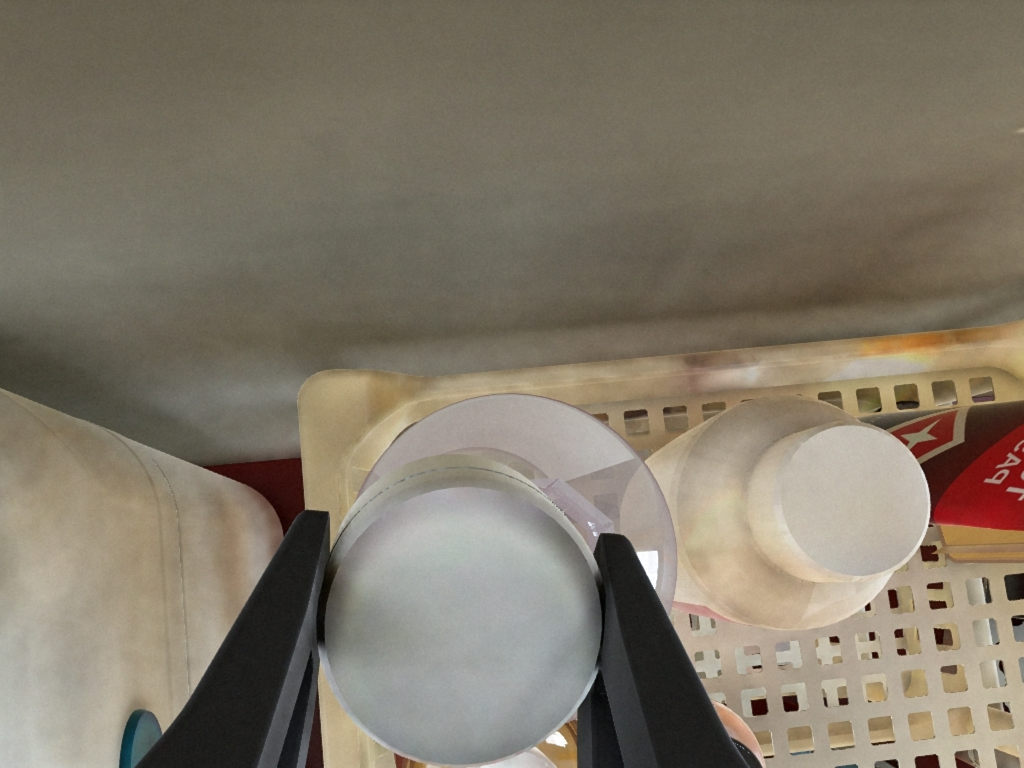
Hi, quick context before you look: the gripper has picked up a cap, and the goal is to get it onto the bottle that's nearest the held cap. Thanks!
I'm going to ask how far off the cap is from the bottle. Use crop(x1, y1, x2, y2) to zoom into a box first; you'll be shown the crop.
crop(190, 208, 750, 768)
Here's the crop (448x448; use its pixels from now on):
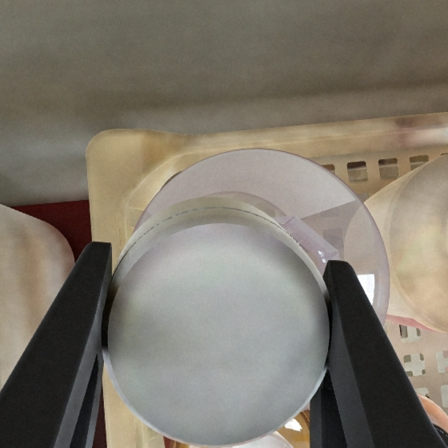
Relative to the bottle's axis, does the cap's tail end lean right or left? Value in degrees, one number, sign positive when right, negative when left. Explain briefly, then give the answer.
Leading end at (210, 296)
20 mm back along its center line: (216, 322)
If it were straight, that would be at (211, 298)
The difference has a component of 4.9 px right
At about 7.27 px/mm, that's 4.9 / 7.27 = 0.7 mm
Its tail end leans asin(0.7 / 20) = 2° that way, so its leading end points left
=> 2
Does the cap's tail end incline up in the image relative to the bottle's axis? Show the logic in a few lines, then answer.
Leading end at (210, 296)
20 mm back along its center line: (216, 322)
If it were straight, that would be at (211, 298)
The difference has a component of 24.8 px down in the image
At about 7.4 px/mm, that's 24.8 / 7.4 = 3.4 mm
Its tail end leans asin(3.4 / 20) = 10° that way, so its leading end points up in the image
=> No
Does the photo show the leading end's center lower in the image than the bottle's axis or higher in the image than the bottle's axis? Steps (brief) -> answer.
Leading end at (210, 296), bottle at (275, 286)
Gap along the axis ≈ 18.5 mm
Pushed straight on, it lands at (209, 294)
Its miss has a component of 8.6 px down in the image
Scale that way ≈ 5.52 px/mm
Offset = 8.6 / 5.52 = 1.6 mm
=> Lower
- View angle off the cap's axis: 11°
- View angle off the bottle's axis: 5°
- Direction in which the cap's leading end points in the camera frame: [-0.10, 0.00, 1.00]
